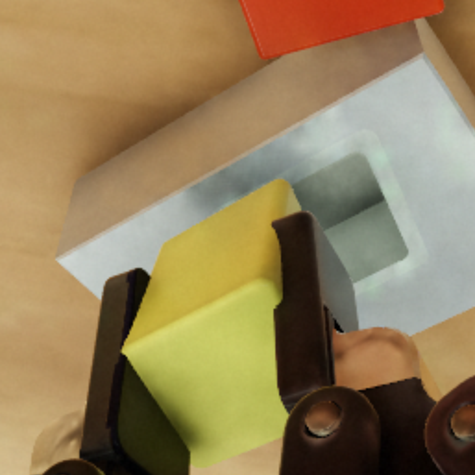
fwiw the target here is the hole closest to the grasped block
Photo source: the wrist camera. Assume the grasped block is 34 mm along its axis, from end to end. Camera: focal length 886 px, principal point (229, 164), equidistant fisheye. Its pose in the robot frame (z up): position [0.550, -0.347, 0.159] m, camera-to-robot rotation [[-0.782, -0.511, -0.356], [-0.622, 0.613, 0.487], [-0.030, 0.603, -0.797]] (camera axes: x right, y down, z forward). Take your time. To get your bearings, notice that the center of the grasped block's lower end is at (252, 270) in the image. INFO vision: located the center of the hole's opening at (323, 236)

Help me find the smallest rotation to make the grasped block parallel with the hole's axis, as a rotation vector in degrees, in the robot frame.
[-5, -11, 0]
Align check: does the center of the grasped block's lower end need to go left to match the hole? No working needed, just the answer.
No
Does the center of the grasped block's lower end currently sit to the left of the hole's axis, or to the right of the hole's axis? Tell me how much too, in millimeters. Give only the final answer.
Left, 14 mm
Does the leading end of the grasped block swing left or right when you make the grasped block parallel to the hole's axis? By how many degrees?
Left, 5 deg
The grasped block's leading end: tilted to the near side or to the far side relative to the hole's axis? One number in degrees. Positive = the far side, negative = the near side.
12
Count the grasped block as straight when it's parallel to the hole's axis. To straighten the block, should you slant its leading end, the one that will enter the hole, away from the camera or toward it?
toward
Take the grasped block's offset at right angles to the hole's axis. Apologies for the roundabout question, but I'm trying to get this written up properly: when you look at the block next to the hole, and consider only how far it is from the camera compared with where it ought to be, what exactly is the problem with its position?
It's too close to the camera
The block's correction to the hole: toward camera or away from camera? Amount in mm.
Away from camera, 2 mm.
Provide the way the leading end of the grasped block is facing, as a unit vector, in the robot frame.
[-0.20, 0.09, -0.98]
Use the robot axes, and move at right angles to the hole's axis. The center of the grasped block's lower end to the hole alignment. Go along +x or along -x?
-x
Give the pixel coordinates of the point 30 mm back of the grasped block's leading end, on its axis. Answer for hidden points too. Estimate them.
(232, 368)
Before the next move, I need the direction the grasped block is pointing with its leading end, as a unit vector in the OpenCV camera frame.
[0.13, -0.43, 0.89]
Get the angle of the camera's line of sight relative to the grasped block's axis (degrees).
33 deg
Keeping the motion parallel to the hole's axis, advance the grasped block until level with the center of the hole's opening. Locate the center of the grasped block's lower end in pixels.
(252, 233)
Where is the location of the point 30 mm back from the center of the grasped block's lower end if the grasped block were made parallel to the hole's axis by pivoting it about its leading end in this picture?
(250, 394)
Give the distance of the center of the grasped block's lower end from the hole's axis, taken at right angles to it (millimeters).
14 mm
